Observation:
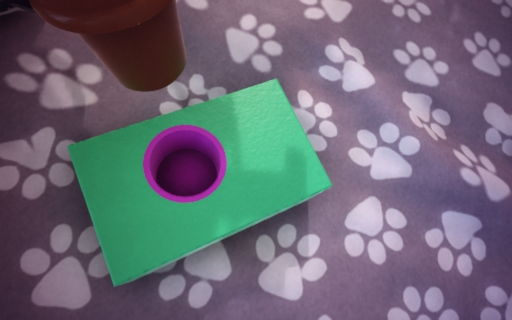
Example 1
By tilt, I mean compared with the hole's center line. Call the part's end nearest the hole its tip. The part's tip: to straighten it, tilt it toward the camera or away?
Away, by 8.2°.
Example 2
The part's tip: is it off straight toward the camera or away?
Toward, by 8.2°.
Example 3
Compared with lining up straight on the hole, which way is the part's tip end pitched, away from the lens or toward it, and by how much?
Toward the lens, 8.2°
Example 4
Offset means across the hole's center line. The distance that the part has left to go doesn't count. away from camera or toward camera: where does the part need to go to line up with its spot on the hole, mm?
toward camera, 20 mm
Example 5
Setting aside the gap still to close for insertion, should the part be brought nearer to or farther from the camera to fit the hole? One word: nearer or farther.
nearer
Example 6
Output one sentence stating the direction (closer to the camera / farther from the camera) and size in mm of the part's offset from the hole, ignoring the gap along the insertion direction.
The part is 20 mm farther from the camera.
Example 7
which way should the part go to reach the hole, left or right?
right
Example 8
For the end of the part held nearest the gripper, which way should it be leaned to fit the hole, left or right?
right
